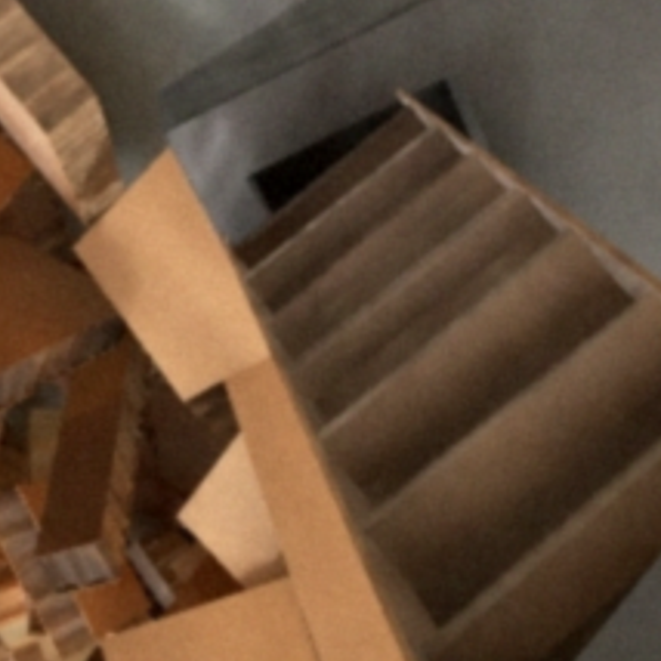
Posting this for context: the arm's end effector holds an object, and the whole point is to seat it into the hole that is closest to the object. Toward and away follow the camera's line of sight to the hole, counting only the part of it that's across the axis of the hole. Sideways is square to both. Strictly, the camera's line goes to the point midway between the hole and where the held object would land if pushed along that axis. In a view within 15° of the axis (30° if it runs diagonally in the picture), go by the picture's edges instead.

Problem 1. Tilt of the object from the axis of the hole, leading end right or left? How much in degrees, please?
Left, 4 degrees
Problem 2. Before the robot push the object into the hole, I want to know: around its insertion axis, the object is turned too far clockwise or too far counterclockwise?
Too far counterclockwise
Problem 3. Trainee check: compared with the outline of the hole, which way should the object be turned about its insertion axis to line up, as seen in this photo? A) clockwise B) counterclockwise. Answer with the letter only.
A
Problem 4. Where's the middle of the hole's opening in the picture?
[397, 224]
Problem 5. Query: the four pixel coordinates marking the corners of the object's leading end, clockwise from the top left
[219, 236], [399, 88], [530, 257], [358, 397]
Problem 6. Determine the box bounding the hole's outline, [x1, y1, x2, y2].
[245, 72, 543, 366]
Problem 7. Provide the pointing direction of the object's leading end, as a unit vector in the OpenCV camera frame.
[-0.16, -0.29, 0.94]
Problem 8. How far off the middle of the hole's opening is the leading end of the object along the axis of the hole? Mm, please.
4.8 mm
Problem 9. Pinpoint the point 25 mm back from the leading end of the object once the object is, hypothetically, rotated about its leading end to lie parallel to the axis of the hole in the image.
[417, 325]
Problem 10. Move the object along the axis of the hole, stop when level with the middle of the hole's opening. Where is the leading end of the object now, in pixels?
[371, 234]
